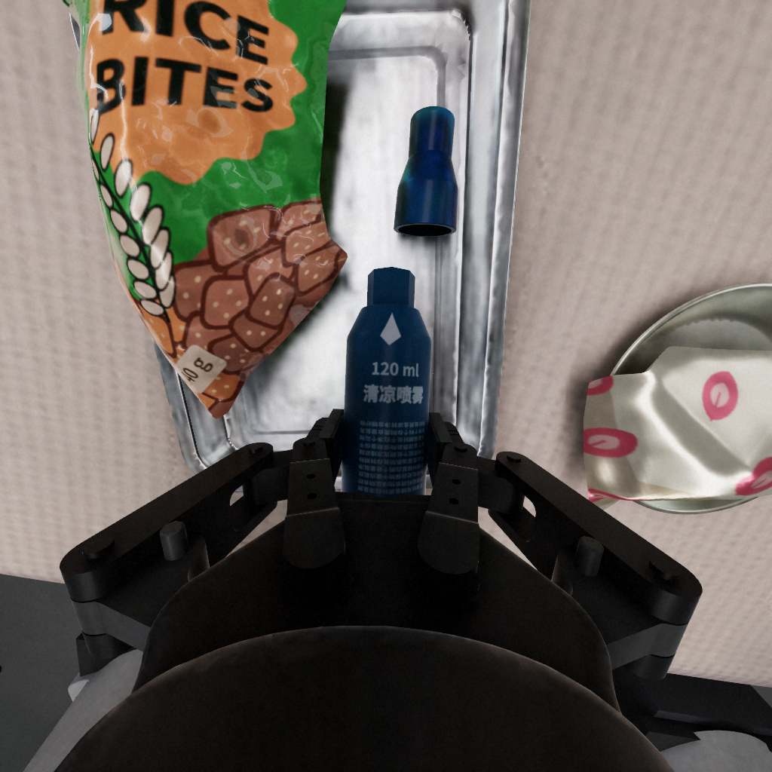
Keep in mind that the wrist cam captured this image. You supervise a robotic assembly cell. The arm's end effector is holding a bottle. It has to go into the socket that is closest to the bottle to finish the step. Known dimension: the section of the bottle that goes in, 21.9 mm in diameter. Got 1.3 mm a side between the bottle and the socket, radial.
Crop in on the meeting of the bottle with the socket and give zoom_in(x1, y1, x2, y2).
zoom_in(270, 190, 550, 470)
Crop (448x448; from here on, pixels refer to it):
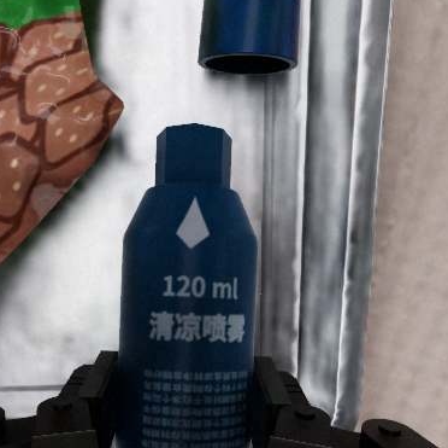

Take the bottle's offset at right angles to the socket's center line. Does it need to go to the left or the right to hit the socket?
right

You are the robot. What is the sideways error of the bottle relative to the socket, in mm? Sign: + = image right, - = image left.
-14.7 mm

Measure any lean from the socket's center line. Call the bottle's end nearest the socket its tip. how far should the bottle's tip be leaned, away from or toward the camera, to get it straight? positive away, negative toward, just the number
-16°

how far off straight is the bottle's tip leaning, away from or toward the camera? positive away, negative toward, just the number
+16°

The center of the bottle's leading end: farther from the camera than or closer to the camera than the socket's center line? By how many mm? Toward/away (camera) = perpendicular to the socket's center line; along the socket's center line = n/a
Farther, 2.5 mm

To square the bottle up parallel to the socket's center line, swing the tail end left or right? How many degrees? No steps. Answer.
Left, 1 degree

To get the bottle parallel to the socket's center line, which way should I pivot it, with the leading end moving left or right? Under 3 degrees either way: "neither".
neither

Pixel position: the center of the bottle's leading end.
(194, 137)

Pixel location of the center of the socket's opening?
(247, 65)

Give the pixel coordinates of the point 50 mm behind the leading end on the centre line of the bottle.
(188, 298)

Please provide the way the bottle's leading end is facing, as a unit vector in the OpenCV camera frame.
[0.04, -1.00, -0.01]

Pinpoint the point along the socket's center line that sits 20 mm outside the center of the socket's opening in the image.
(241, 137)

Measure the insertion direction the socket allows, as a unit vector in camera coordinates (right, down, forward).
[0.04, -0.96, -0.29]

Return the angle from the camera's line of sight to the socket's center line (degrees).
79 degrees

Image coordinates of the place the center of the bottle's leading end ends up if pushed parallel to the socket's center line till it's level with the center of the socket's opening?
(197, 65)

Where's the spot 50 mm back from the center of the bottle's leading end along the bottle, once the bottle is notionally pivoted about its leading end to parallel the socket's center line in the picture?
(187, 293)
